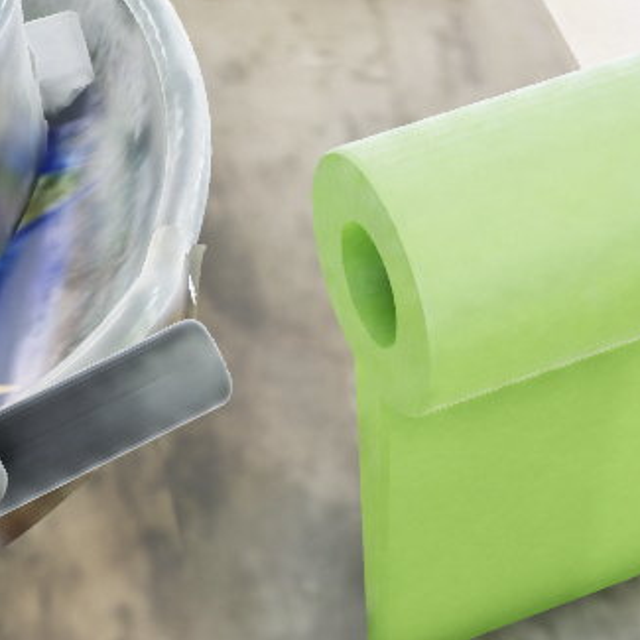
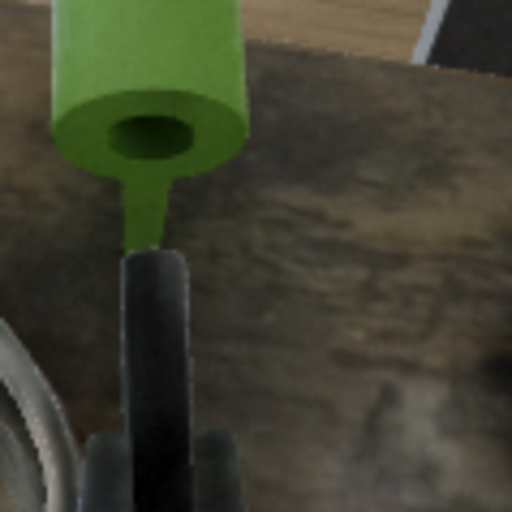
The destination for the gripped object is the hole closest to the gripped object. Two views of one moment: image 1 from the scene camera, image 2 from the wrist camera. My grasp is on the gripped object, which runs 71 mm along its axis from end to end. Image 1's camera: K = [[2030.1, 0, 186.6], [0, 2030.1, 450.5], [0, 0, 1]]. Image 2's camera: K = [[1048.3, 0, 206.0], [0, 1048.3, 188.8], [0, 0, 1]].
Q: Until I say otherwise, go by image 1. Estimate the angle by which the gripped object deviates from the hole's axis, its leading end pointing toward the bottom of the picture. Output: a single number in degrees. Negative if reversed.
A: -8
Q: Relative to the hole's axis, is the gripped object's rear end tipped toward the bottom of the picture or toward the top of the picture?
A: down
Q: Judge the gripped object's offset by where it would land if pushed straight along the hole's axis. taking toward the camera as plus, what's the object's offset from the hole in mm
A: -2 mm
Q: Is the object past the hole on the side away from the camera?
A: Yes
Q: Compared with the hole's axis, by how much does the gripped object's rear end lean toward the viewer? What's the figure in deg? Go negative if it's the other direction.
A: -7
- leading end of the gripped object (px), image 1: (217, 355)
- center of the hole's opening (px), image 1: (368, 285)
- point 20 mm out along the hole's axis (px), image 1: (203, 340)
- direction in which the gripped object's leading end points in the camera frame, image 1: [0.89, -0.45, 0.08]
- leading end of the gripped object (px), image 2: (153, 253)
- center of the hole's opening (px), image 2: (150, 138)
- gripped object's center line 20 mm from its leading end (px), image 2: (157, 385)
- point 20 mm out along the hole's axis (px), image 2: (153, 255)
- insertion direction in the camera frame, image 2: [-0.05, -0.90, 0.43]
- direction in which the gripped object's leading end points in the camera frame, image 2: [-0.04, -0.97, 0.26]
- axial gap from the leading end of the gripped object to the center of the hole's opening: 19 mm
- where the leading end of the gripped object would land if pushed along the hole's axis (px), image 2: (150, 146)
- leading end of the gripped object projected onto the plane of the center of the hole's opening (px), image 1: (369, 304)
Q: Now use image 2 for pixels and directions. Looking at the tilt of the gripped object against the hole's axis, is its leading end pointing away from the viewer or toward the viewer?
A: toward
